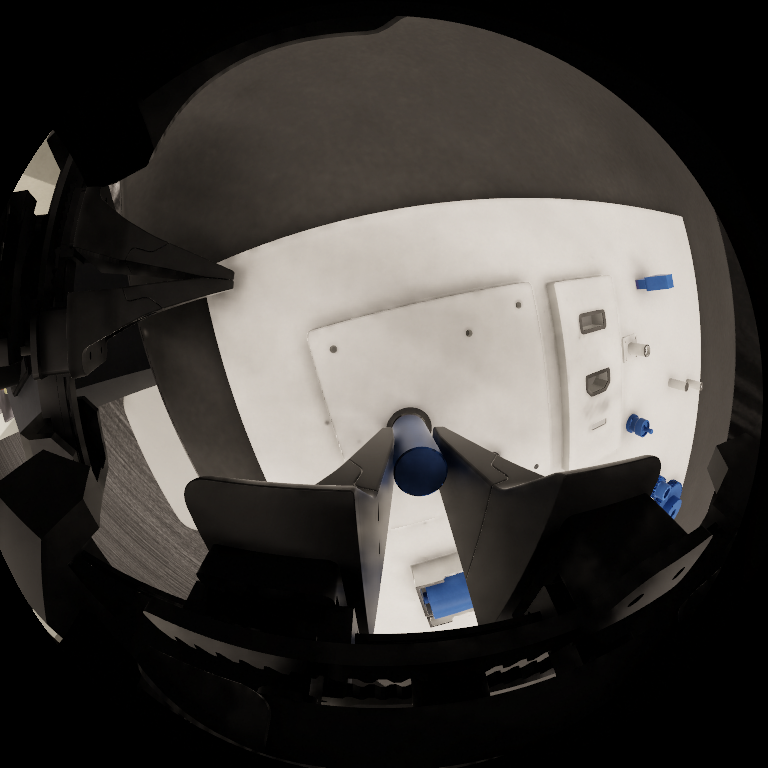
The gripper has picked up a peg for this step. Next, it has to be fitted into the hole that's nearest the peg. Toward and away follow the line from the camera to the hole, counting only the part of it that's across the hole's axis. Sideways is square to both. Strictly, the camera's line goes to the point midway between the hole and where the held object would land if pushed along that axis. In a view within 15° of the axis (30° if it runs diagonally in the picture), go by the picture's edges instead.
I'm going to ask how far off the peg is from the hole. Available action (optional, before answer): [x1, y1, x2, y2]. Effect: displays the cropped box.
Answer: [350, 390, 490, 530]
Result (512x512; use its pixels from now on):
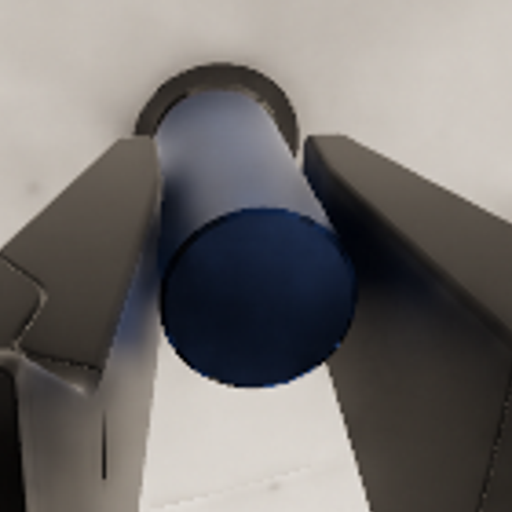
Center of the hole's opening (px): (216,145)
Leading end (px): (216,151)
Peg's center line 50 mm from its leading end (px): (264,308)
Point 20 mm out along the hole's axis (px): (246,207)
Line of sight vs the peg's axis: 16 degrees
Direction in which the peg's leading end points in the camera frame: [0.01, -0.09, 1.00]
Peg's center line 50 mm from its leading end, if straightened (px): (315,360)
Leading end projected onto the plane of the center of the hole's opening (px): (213,144)
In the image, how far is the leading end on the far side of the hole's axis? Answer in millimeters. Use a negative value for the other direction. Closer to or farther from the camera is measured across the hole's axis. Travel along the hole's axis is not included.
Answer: -0.2
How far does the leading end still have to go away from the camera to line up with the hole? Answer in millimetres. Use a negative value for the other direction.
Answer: 0.2
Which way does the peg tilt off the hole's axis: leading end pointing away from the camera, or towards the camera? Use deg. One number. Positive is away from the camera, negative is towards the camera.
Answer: 8
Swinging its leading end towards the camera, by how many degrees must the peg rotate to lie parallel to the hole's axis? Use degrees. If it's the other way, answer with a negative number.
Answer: 8
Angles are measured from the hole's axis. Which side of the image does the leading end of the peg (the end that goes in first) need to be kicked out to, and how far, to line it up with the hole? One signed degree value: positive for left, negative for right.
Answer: 2°
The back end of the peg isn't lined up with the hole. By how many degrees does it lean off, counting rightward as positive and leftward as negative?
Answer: -2°
